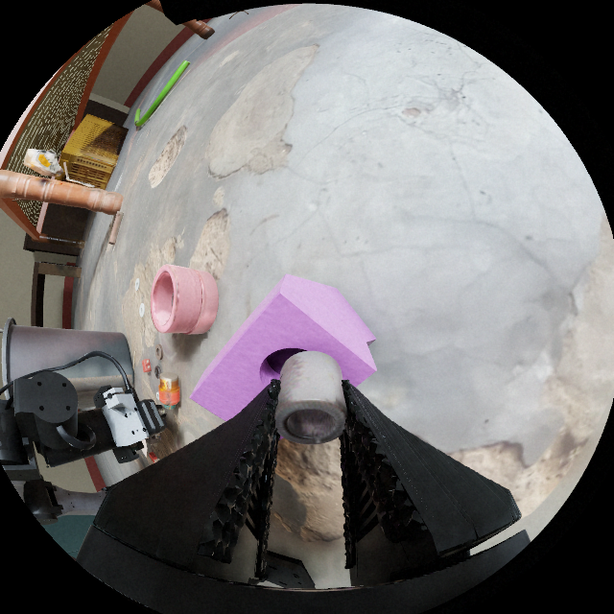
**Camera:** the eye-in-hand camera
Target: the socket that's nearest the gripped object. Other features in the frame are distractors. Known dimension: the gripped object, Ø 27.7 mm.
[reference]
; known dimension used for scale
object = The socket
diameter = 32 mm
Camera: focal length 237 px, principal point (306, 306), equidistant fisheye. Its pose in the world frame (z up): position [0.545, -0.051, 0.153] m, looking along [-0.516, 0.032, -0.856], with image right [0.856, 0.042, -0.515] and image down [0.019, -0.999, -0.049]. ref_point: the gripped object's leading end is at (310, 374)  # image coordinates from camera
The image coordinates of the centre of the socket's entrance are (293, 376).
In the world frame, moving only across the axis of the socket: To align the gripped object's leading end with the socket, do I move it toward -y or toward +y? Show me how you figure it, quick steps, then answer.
Move to the right ≈ -7.9 mm, along [0.85, 0.00, -0.52]
Move away from the viewer ≈ 2.4 mm, along [-0.22, -0.91, -0.35]
y: -7.9 × 0.0 + 2.4 × -0.91 = -2.2 mm
Answer: -y

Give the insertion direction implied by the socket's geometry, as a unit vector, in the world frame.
[-0.48, 0.41, -0.78]

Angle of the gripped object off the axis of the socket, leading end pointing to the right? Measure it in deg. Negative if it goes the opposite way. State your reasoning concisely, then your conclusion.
Leading end at (310, 374)
20 mm back along its center line: (311, 407)
If it were straight, that would be at (311, 406)
The difference has a component of 0.2 px to the left
At about 2.58 px/mm, that's 0.2 / 2.58 = 0.1 mm
Its tail end leans asin(0.1 / 20) = 0° that way
Answer: 0

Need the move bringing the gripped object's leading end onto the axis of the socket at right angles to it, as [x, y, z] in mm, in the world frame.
[-7.3, -2.2, 3.3]

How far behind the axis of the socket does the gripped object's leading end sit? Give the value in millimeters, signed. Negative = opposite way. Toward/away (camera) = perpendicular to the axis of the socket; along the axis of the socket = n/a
-2.4

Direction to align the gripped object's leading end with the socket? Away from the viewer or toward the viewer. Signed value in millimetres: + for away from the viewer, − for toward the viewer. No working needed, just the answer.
2.4

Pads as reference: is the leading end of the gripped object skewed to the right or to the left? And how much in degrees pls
0°

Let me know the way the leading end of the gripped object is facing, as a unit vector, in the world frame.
[-0.47, 0.43, -0.77]

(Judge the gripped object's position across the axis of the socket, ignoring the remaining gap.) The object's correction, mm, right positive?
-7.9 mm
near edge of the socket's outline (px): (294, 347)
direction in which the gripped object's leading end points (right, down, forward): [0.01, -0.40, 0.92]
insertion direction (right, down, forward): [0.01, -0.38, 0.92]
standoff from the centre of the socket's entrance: 1.1 mm
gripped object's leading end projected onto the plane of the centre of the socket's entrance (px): (310, 373)
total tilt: 1°
